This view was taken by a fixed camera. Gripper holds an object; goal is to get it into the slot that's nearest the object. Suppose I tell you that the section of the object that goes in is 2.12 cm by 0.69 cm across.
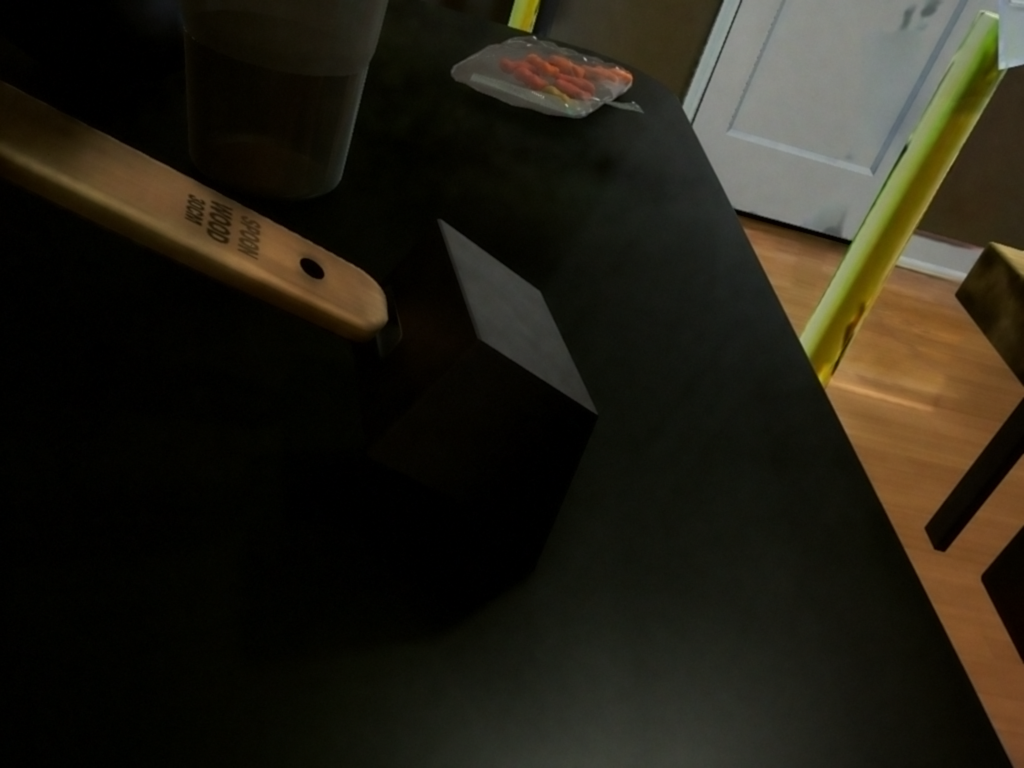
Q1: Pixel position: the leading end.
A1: (381, 318)
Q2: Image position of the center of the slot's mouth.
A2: (385, 321)
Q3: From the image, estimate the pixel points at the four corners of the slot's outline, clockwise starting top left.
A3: (390, 285), (401, 336), (380, 359), (370, 307)
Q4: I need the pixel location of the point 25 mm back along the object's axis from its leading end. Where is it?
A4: (285, 269)
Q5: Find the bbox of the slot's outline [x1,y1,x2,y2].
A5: [370, 285, 401, 359]
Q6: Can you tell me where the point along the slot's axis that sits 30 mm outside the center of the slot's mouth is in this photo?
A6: (274, 253)
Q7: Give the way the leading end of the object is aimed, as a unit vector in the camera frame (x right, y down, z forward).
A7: [0.74, 0.38, 0.56]
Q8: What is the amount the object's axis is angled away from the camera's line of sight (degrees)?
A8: 66
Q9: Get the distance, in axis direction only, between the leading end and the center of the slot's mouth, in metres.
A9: 0.0012
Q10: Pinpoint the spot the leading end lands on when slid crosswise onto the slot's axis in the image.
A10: (381, 318)
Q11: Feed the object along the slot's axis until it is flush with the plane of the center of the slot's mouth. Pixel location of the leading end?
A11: (385, 320)
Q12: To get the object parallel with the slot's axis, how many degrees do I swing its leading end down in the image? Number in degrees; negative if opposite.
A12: 4
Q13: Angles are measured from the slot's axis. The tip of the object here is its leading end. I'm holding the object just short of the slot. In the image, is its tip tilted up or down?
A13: Up
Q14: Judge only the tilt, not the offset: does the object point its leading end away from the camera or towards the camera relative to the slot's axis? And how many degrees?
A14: 0 degrees
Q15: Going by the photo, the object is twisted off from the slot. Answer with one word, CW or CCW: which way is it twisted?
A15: CW
